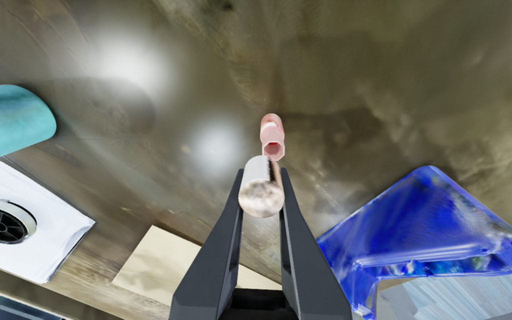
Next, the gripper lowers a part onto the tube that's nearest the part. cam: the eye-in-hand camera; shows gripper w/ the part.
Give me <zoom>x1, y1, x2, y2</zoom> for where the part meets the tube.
<zoom>200, 120, 310, 230</zoom>
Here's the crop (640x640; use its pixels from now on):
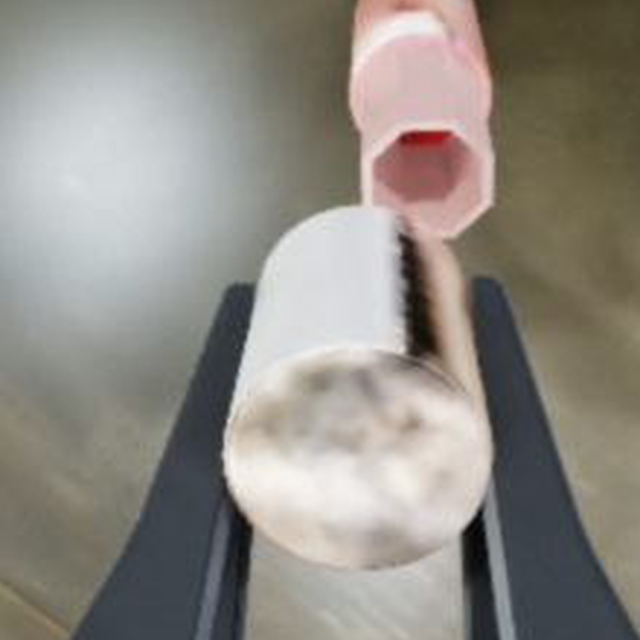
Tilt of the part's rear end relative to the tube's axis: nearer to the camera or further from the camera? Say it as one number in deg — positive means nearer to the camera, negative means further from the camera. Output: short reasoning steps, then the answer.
Leading end at (361, 299)
30 mm back along its center line: (358, 432)
If it were straight, that would be at (355, 458)
The difference has a component of 24.9 px nearer to the camera
At about 7.75 px/mm, that's 24.9 / 7.75 = 3.2 mm
Its rear end leans asin(3.2 / 30) = 6° that way, so its leading end points further from the camera
So: 6
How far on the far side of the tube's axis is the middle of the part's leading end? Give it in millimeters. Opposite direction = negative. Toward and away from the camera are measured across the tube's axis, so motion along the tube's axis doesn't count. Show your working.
Leading end at (361, 299), tube at (426, 182)
Gap along the axis ≈ 30.2 mm
Pushed straight on, it lands at (365, 191)
Its miss has a component of 8.1 px further from the camera
Scale that way ≈ 6.0 px/mm
Offset = 8.1 / 6.0 = 1.3 mm
So: 1.3
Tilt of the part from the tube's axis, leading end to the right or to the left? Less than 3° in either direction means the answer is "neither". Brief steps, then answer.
Leading end at (361, 299)
30 mm back along its center line: (358, 432)
If it were straight, that would be at (355, 458)
The difference has a component of 3.6 px to the right
At about 9.91 px/mm, that's 3.6 / 9.91 = 0.4 mm
Its rear end leans asin(0.4 / 30) = 1° that way, so its leading end points to the left
So: neither
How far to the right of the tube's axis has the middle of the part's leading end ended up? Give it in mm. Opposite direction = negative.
-9.2
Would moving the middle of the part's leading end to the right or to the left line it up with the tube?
Right
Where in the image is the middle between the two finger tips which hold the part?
(360, 297)
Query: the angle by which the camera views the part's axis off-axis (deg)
26
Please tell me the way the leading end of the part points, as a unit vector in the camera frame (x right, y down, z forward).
[0.04, -0.39, 0.92]
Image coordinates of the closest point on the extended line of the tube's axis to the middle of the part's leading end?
(435, 289)
